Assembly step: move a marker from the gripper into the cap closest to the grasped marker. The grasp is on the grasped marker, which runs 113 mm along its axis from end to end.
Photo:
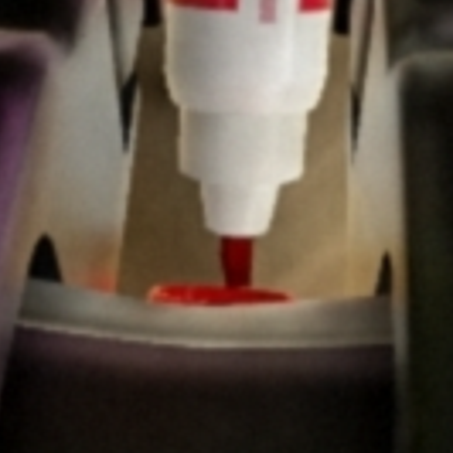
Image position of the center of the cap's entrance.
(223, 296)
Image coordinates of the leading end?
(236, 284)
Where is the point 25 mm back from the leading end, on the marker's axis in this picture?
(247, 63)
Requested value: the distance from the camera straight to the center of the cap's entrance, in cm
11.0 cm
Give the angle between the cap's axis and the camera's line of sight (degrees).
83 degrees
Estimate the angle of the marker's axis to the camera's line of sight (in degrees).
69 degrees
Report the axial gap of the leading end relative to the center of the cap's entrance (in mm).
1.4 mm
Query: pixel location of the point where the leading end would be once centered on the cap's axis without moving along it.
(223, 284)
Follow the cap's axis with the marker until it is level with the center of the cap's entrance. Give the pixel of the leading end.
(235, 296)
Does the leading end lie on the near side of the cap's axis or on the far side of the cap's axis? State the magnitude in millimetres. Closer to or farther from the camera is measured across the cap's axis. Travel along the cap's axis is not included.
Can't tell exactly from this view: probably between 7.0 mm to the near side and 7.0 mm to the far side. A closer look or another angle would help.
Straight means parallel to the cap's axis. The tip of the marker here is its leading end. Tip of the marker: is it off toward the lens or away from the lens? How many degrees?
Away from the lens, 15°
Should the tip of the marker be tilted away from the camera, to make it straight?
No
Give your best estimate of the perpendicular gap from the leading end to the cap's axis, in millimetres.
1.3 mm
